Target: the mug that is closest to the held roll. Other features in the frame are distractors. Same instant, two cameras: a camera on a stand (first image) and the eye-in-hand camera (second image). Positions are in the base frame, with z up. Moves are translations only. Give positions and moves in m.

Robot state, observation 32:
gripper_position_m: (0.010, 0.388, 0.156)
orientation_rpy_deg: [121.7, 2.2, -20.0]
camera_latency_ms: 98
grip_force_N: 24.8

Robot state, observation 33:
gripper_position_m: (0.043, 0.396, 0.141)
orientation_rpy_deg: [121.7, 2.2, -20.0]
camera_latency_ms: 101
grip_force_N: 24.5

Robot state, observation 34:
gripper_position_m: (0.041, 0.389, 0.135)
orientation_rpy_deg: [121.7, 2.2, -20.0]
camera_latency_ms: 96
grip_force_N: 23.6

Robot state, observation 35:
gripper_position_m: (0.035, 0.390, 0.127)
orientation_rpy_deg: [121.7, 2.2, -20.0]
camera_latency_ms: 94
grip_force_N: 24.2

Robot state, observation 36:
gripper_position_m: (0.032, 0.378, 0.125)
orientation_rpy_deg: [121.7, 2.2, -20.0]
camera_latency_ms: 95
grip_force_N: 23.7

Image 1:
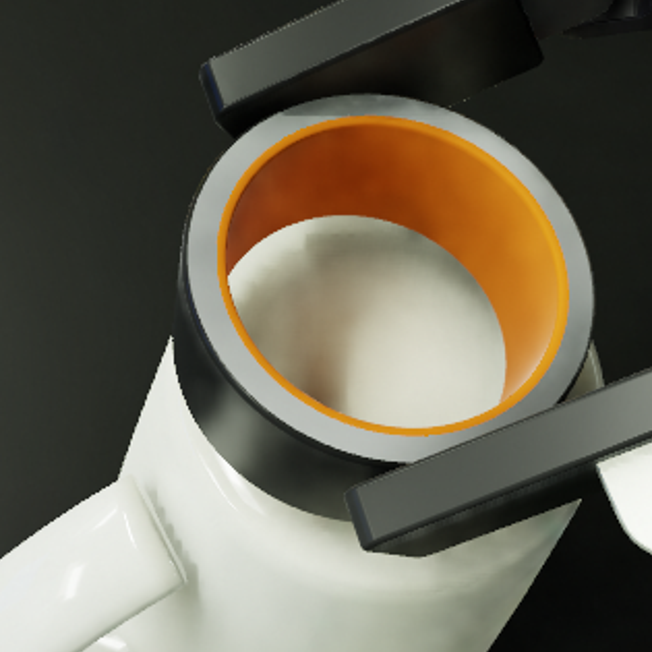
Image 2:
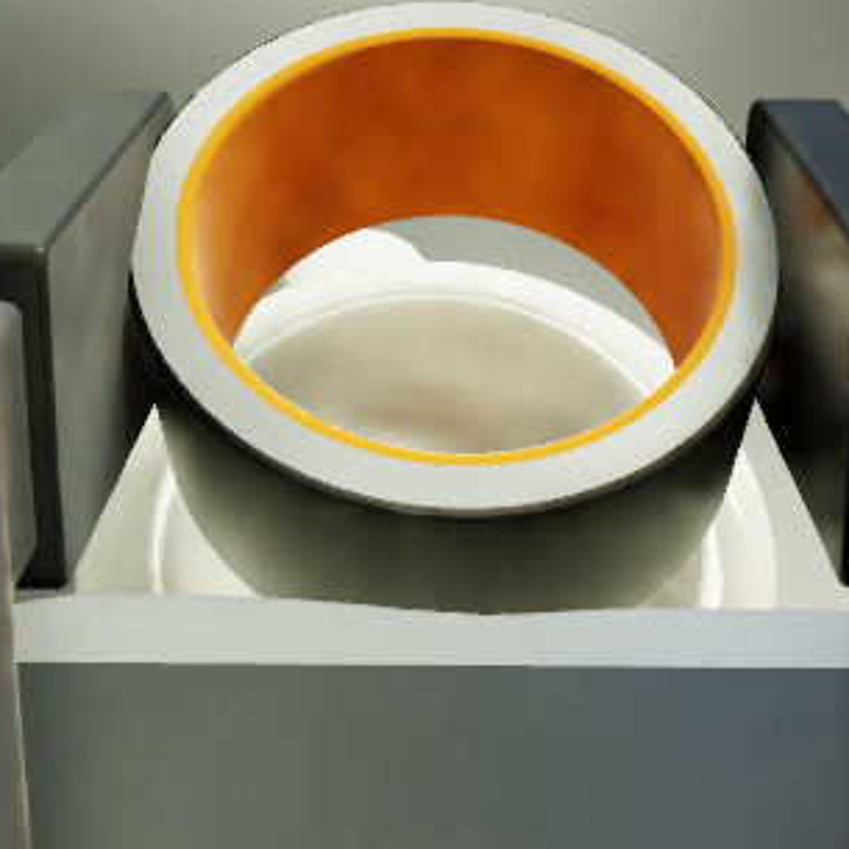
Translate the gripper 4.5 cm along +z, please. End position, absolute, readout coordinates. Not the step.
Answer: (0.032, 0.378, 0.170)
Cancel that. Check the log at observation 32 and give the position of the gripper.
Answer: (0.010, 0.388, 0.156)
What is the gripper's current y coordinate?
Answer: 0.378
